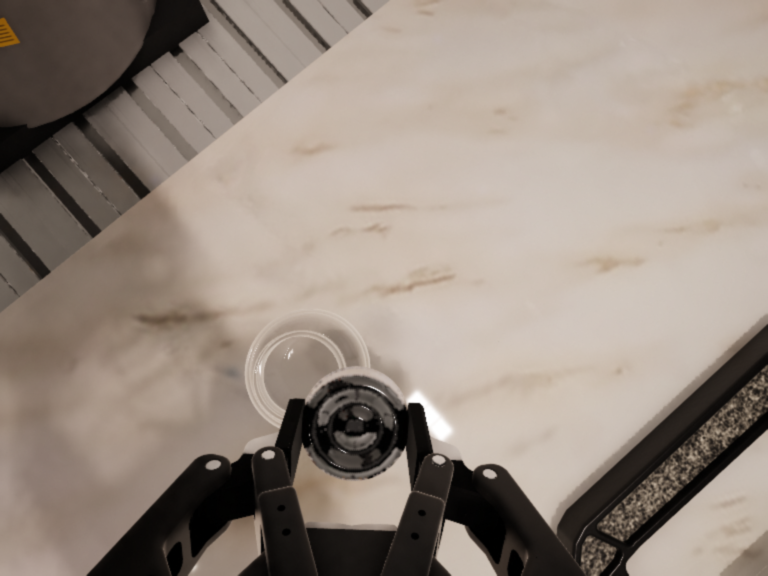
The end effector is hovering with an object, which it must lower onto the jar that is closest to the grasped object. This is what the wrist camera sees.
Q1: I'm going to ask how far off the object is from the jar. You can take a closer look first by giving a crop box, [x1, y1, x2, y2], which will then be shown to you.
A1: [210, 270, 510, 570]
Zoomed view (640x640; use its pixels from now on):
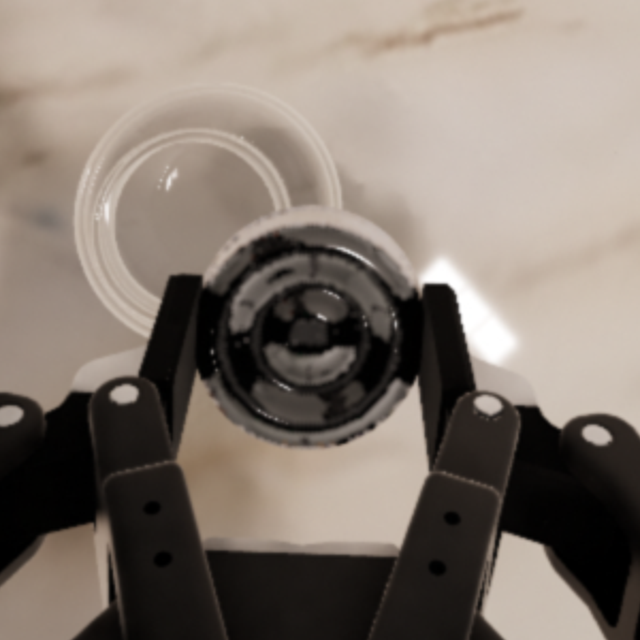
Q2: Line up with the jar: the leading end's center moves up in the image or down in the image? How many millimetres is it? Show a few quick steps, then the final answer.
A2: Leading end at [310, 316], jar at [189, 229]
Gap along the axis ≈ 8.3 mm
Pushed straight on, it lands at [310, 309]
Its miss has a component of 80.7 px down in the image
Scale that way ≈ 4.2 px/mm
Offset = 80.7 / 4.2 = 19.2 mm
Final answer: up, 19.2 mm
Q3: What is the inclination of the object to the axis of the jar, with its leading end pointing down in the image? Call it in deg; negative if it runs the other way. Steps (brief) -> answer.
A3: Leading end at [310, 316]
10 mm back along its center line: [310, 332]
If it were straight, that would be at [310, 325]
The difference has a component of 7.1 px down in the image
At about 4.61 px/mm, that's 7.1 / 4.61 = 1.5 mm
Its tail end leans asin(1.5 / 10) = 9° that way, so its leading end points up in the image
Final answer: -9
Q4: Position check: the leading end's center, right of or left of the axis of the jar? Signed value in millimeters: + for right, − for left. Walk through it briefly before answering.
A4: Leading end at [310, 316], jar at [189, 229]
Gap along the axis ≈ 8.3 mm
Pushed straight on, it lands at [310, 309]
Its miss has a component of 122.2 px right
Scale that way ≈ 4.14 px/mm
Offset = 122.2 / 4.14 = 29.5 mm
Final answer: 29.5
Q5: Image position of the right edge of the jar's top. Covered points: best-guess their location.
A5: [288, 229]
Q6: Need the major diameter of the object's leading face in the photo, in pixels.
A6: 227 px
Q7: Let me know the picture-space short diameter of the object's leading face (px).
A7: 219 px
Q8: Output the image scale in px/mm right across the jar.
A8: 4.2
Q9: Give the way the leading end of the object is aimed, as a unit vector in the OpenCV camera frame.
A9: [-0.06, -0.05, 1.00]
